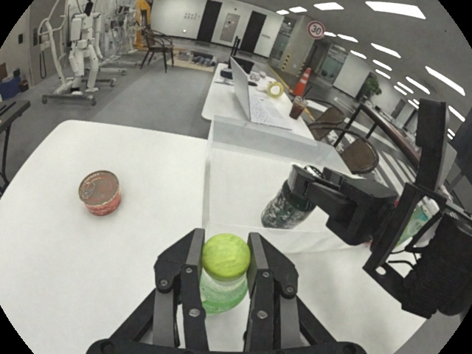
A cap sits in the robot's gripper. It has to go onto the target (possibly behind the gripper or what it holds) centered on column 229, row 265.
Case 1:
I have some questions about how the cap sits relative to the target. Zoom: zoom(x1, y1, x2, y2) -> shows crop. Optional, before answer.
zoom(170, 200, 270, 300)
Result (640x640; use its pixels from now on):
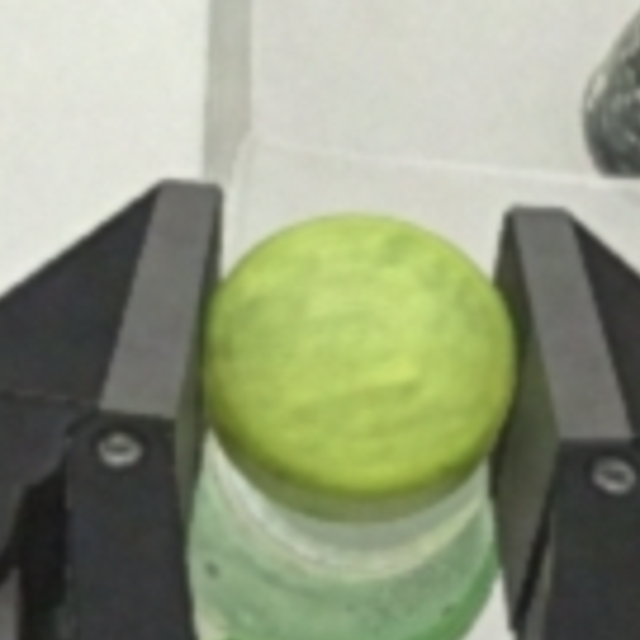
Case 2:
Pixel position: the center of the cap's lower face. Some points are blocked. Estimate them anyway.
[354, 383]
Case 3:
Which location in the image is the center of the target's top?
[382, 417]
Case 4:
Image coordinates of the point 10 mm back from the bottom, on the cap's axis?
[359, 348]
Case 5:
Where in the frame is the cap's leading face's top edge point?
[358, 252]
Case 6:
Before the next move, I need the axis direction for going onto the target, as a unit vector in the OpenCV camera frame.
[-0.28, 0.68, 0.68]
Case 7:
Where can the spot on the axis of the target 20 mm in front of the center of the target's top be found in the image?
[438, 355]
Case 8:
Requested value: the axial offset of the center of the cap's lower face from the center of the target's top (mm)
3.5 mm
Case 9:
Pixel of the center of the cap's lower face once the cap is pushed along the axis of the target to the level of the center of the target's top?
[346, 393]
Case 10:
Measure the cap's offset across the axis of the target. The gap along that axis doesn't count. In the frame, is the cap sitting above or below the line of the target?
Above
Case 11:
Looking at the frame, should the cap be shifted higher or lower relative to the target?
Lower
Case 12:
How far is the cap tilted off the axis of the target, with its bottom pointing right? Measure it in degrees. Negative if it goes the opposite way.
10
